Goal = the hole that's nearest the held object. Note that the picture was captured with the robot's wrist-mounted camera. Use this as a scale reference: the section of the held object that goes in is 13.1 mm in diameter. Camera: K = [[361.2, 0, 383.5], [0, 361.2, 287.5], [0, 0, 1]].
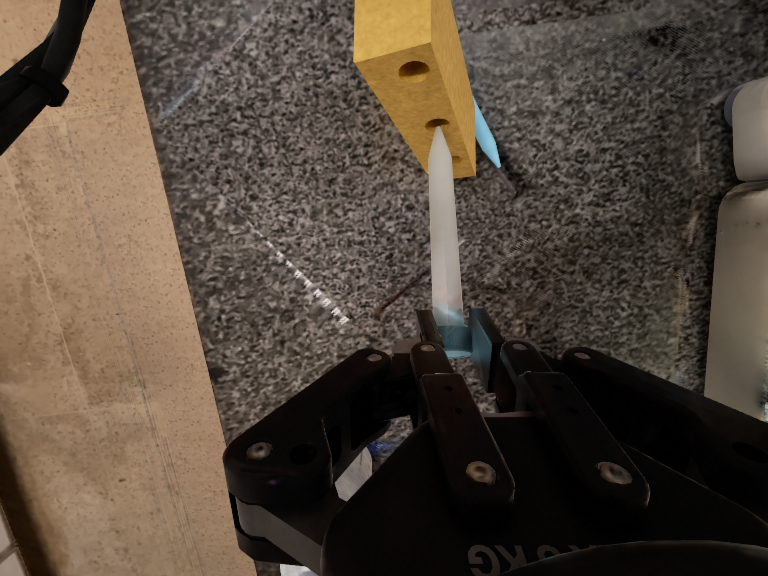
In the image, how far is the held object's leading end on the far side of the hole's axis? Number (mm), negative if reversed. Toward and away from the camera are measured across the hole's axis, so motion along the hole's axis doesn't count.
0.0
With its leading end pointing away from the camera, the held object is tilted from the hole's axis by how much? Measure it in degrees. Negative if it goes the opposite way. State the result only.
15
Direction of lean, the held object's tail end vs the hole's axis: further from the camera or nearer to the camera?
Nearer
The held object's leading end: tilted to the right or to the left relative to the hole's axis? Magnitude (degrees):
Left, 2°
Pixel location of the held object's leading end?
(438,128)
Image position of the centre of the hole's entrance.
(437,125)
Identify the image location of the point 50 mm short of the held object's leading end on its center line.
(441,200)
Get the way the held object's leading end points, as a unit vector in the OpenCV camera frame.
[0.01, -0.94, 0.35]
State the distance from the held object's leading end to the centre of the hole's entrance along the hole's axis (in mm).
1.6 mm
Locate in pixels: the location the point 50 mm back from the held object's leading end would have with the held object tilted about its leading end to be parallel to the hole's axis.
(438,211)
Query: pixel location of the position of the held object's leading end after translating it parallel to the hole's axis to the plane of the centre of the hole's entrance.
(438,125)
